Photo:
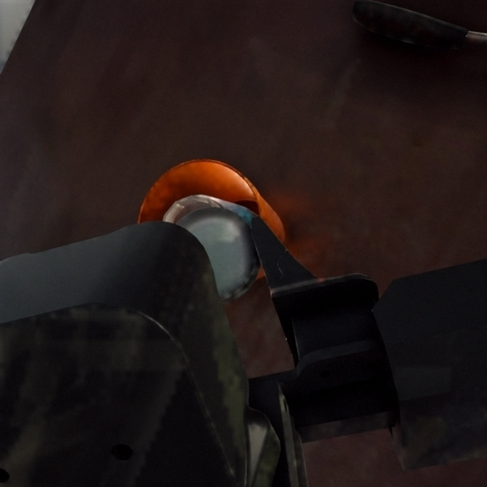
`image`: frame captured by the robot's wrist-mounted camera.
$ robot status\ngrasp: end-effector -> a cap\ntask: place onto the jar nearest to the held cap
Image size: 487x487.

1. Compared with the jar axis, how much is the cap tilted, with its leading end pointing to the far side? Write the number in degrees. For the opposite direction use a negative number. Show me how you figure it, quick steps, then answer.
Leading end at (216, 258)
10 mm back along its center line: (210, 253)
If it were straight, that would be at (207, 257)
The difference has a component of 2.0 px to the near side
At about 2.11 px/mm, that's 2.0 / 2.11 = 0.9 mm
Its back end leans asin(0.9 / 10) = 5° that way, so its leading end points to the far side
Answer: 5

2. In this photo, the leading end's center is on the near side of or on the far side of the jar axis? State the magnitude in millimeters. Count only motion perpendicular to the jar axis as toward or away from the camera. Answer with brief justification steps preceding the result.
Leading end at (216, 258), jar at (191, 230)
Gap along the axis ≈ 13.0 mm
Pushed straight on, it lands at (226, 260)
Its miss has a component of 39.9 px to the near side
Scale that way ≈ 1.85 px/mm
Offset = 39.9 / 1.85 = 21.6 mm
Answer: 21.6 mm to the near side

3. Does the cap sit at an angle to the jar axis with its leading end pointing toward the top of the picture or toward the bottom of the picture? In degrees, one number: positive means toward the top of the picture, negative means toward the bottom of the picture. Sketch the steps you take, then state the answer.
Leading end at (216, 258)
10 mm back along its center line: (210, 253)
If it were straight, that would be at (207, 257)
The difference has a component of 4.5 px toward the top of the picture
At about 2.3 px/mm, that's 4.5 / 2.3 = 2.0 mm
Its back end leans asin(2.0 / 10) = 12° that way, so its leading end points toward the bottom of the picture
Answer: -12

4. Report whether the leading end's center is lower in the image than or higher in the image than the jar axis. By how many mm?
10.6 mm lower

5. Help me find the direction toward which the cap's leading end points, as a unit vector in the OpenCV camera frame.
[0.19, 0.26, 0.95]

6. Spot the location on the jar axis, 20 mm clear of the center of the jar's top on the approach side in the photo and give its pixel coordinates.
(172, 225)
